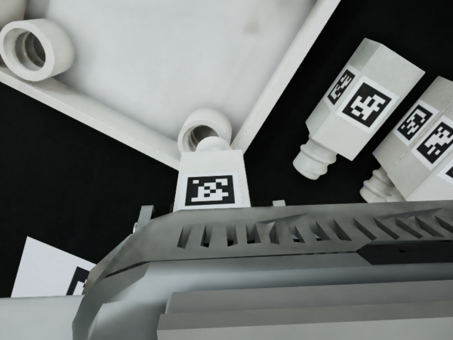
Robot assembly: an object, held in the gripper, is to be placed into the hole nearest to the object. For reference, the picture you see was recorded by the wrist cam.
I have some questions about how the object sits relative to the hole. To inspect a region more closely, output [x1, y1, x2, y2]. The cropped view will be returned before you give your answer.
[140, 70, 290, 220]
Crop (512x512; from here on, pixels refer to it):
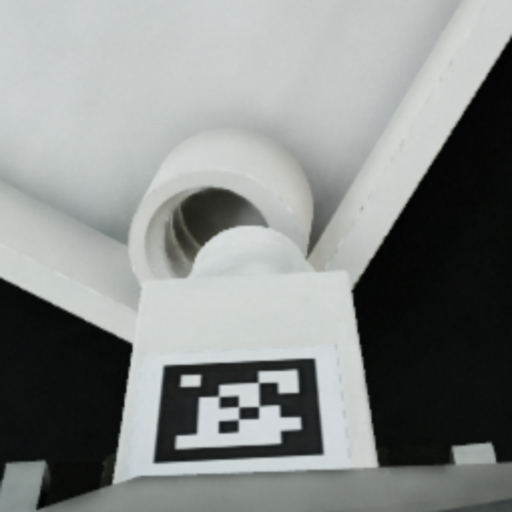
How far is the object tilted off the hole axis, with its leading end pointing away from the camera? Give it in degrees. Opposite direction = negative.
-3.8
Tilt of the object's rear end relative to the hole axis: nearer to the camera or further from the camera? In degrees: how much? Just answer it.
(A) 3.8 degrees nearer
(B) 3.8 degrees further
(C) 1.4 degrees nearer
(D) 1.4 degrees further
B
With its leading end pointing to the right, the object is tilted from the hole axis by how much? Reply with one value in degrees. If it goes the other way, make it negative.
-7.9
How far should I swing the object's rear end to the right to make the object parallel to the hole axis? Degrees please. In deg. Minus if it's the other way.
-7.9
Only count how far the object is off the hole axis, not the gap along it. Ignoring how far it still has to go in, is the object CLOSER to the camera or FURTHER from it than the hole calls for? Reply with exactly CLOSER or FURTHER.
CLOSER
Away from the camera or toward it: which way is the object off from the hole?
toward
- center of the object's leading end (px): (250, 274)
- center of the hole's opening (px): (211, 248)
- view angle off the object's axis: 30.1 degrees
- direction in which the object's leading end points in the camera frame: [-0.04, -0.55, 0.83]
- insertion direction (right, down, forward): [0.07, -0.46, 0.88]
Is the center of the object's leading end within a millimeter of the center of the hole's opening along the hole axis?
no
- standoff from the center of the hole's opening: 12 mm
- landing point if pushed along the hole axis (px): (257, 247)
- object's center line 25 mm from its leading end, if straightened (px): (232, 342)
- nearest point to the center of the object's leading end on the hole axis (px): (201, 275)
